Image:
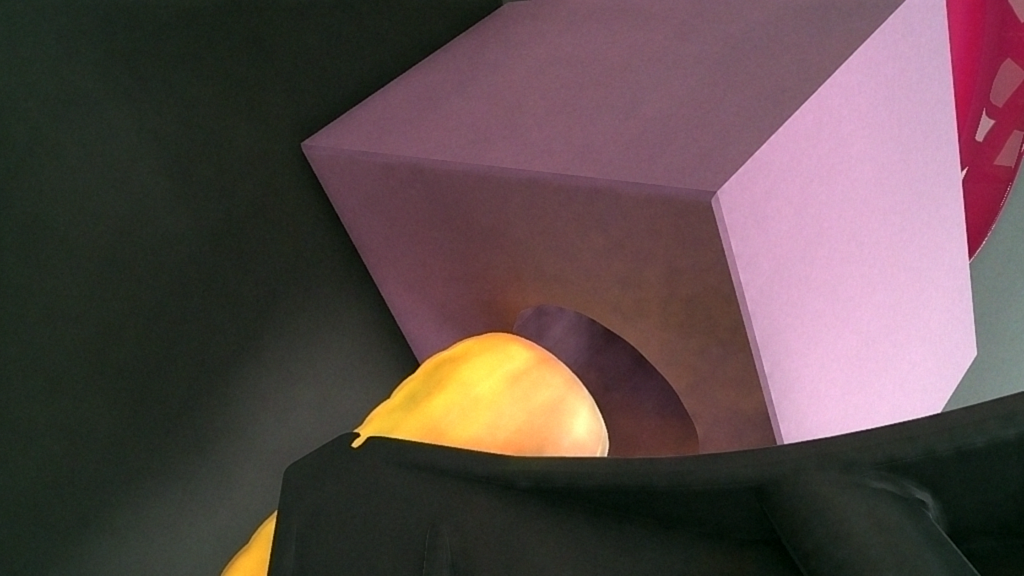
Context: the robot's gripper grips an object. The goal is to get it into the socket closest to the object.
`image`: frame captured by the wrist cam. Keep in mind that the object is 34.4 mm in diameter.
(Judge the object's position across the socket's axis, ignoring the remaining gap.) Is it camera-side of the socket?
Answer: Yes.

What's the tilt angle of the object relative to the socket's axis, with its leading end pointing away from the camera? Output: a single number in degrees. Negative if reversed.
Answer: -13

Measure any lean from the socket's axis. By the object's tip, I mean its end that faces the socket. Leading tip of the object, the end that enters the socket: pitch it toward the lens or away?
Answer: Away

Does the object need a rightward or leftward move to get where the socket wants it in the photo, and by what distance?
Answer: Rightward, 6.7 mm

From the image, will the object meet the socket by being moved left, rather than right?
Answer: No

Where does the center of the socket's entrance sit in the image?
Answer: (600, 395)

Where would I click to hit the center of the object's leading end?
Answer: (565, 371)

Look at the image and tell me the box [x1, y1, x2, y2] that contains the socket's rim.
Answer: [512, 304, 699, 480]

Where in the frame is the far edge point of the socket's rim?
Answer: (566, 428)

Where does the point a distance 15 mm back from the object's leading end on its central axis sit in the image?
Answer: (500, 438)

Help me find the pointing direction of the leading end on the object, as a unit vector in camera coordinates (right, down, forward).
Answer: [0.69, -0.67, 0.26]

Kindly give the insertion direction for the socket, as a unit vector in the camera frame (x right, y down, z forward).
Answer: [0.65, -0.60, 0.46]

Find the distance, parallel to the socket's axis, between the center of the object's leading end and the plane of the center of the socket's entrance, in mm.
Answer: 2.0 mm

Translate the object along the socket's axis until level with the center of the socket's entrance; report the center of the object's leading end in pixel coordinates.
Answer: (573, 363)

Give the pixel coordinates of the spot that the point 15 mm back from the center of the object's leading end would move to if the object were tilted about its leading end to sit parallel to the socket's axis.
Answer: (504, 434)
